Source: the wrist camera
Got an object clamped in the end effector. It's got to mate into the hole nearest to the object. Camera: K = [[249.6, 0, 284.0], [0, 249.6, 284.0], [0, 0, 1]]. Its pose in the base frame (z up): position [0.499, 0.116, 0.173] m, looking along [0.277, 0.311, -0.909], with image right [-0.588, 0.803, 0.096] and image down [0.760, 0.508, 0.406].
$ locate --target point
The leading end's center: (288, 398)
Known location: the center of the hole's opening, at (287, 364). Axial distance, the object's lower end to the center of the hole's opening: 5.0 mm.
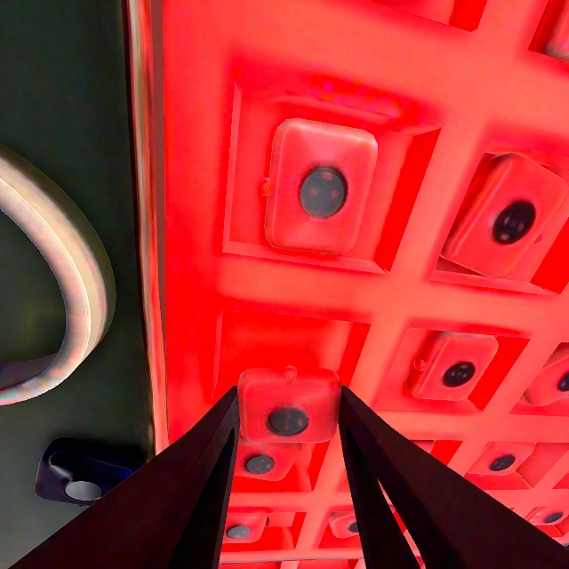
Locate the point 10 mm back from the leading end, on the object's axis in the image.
(289, 418)
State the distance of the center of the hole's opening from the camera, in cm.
11.1 cm
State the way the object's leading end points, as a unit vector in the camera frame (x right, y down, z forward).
[0.00, -0.37, 0.93]
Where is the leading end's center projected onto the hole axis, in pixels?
(289, 373)
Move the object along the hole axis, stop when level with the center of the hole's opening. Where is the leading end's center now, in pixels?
(287, 389)
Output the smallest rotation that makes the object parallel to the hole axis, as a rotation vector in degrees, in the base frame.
[-6, -1, 0]
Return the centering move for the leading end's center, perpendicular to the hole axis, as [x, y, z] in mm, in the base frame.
[-11.4, -8.3, 0.0]
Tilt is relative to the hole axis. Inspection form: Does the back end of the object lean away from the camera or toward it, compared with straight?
The back end leans 3° toward the camera.
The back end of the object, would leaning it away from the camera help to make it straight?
Yes
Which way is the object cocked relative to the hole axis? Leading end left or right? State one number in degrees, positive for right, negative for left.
+5
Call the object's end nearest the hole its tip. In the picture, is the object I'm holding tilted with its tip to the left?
No
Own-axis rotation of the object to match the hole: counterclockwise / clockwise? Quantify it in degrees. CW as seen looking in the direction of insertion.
Clockwise, 9°
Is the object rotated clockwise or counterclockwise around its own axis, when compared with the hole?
Counterclockwise
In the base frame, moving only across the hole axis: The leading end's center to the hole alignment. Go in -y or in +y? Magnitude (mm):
-y, 8.3 mm
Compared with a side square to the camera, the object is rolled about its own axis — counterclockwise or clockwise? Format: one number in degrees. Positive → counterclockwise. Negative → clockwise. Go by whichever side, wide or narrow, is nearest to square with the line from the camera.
-2
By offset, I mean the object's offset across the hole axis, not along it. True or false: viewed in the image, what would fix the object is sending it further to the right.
True
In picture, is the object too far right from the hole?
No
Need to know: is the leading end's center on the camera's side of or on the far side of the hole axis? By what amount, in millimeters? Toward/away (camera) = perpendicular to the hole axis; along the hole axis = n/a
Far side, 14.1 mm
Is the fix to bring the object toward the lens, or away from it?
Toward the lens, 14.1 mm.
